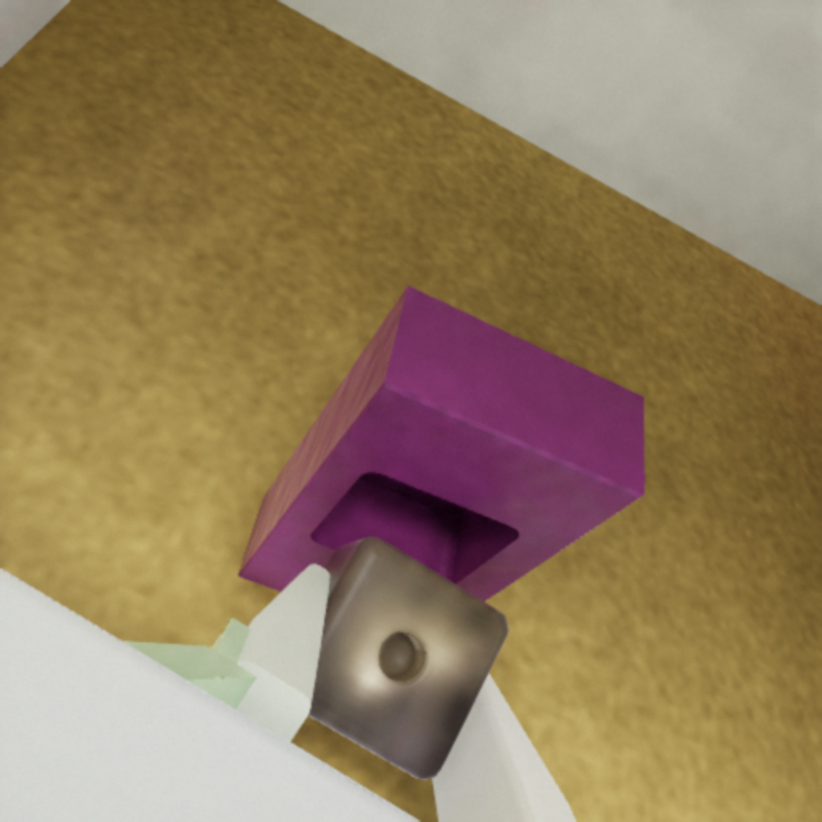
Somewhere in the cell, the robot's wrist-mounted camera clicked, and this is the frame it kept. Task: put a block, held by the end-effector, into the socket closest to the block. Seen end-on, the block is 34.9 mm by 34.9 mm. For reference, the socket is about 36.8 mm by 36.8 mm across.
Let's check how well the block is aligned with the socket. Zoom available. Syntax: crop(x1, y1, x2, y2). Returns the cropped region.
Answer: crop(190, 370, 580, 760)
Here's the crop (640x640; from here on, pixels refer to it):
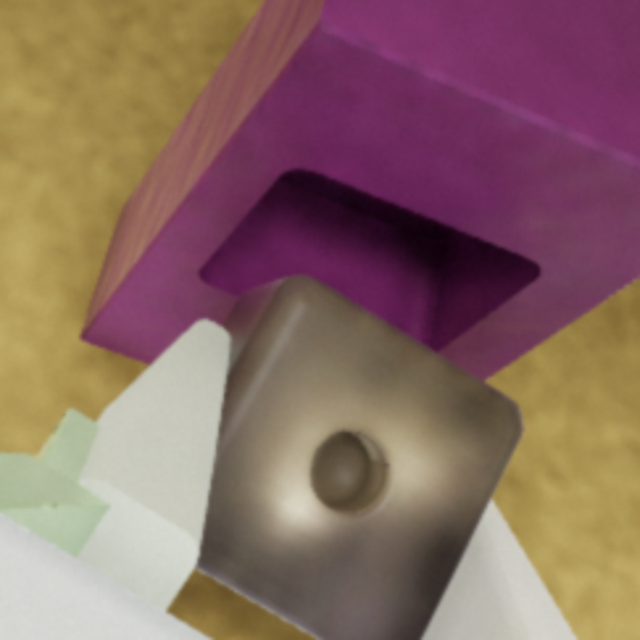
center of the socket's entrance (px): (362, 273)
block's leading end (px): (381, 340)
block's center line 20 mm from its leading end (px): (306, 480)
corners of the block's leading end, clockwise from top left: (249, 281), (300, 264), (537, 409), (448, 403)
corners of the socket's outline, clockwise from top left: (291, 162), (551, 267), (420, 365), (191, 279)
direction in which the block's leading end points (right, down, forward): [0.48, -0.82, 0.31]
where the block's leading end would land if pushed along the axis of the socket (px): (392, 279)
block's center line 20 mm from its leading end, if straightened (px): (355, 488)
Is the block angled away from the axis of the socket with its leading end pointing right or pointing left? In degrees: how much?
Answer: right, 18 deg
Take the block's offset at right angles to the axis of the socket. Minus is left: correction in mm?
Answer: -4.1 mm
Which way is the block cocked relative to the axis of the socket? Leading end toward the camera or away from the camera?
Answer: toward
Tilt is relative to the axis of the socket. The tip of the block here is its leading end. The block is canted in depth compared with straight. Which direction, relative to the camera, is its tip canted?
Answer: Toward the camera
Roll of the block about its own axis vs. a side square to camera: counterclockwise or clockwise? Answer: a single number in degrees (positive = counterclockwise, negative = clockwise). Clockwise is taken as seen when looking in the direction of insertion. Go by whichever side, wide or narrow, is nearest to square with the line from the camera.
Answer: -13
